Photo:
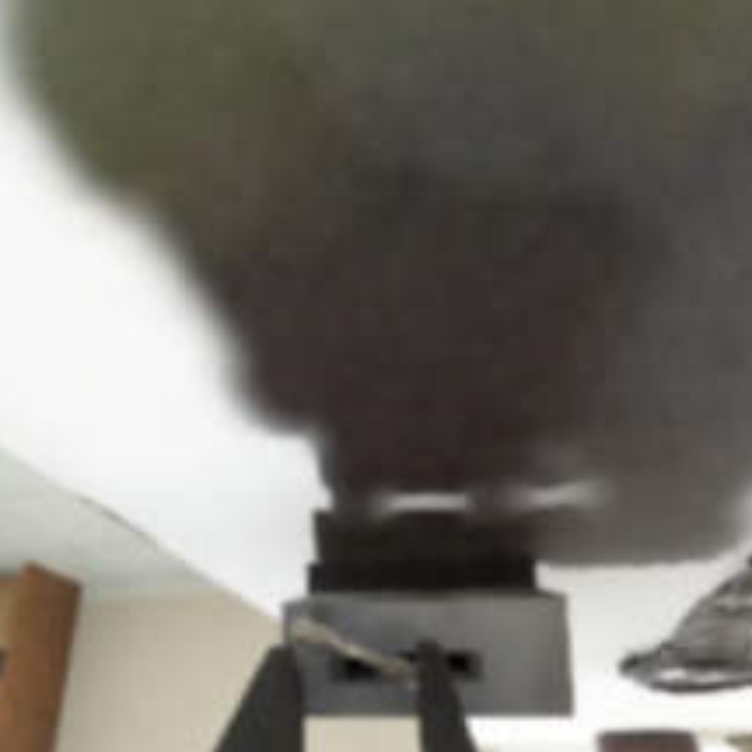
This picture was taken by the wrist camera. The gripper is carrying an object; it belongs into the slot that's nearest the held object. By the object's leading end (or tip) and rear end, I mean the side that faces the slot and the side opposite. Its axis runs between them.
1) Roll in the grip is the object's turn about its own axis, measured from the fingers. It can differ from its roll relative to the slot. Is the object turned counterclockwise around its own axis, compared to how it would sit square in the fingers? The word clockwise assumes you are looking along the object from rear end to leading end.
no
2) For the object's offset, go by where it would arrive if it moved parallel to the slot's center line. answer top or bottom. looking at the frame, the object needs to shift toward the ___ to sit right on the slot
bottom
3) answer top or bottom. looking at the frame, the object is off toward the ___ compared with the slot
top
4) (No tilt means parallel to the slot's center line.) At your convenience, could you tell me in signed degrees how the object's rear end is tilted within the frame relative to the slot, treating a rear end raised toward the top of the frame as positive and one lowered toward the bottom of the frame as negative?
+6°
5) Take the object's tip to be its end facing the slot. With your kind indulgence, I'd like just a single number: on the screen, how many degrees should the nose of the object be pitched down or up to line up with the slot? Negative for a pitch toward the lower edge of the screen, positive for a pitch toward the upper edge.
+6°
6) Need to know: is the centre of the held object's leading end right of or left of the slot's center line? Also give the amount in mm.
left, 7.0 mm
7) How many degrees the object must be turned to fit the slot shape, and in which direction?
23° counterclockwise
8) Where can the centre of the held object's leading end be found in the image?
[360, 651]
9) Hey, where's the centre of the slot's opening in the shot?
[404, 667]
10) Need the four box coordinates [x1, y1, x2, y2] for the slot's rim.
[339, 653, 471, 680]
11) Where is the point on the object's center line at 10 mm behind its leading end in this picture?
[353, 652]
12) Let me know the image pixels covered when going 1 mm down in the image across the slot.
6.2
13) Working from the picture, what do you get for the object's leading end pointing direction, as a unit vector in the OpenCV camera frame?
[0.14, 0.21, 0.97]
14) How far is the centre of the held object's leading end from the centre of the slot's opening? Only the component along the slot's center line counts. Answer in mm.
Can't tell exactly from nearly end-on: about 0 to 13 mm. A look from the side would help.
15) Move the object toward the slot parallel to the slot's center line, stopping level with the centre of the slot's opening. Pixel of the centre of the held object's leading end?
[361, 648]
